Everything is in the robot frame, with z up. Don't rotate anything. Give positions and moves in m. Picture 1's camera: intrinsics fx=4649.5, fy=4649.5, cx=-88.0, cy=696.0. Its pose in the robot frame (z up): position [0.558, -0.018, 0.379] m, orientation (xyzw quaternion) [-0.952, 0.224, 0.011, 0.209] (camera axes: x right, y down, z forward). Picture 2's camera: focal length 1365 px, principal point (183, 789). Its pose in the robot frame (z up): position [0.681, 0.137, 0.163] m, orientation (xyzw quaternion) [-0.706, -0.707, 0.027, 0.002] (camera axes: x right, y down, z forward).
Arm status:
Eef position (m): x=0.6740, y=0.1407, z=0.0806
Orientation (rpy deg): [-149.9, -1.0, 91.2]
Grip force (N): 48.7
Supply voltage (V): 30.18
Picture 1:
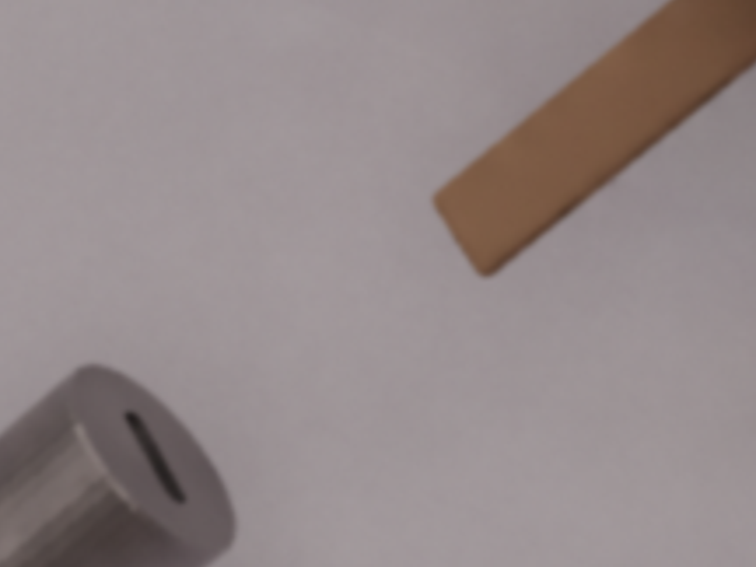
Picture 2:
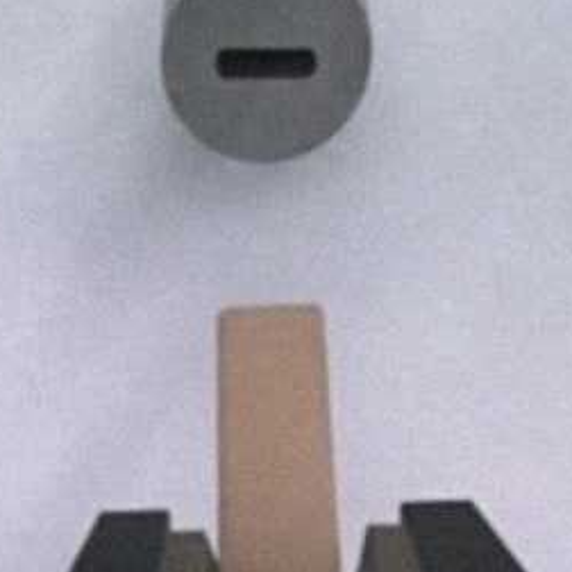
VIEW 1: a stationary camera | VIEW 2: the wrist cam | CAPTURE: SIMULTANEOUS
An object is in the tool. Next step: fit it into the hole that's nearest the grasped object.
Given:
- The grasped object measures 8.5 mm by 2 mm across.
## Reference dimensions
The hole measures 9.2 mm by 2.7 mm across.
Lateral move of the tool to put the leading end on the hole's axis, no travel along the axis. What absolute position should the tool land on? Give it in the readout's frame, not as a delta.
x=0.6713, y=0.1407, z=0.0847
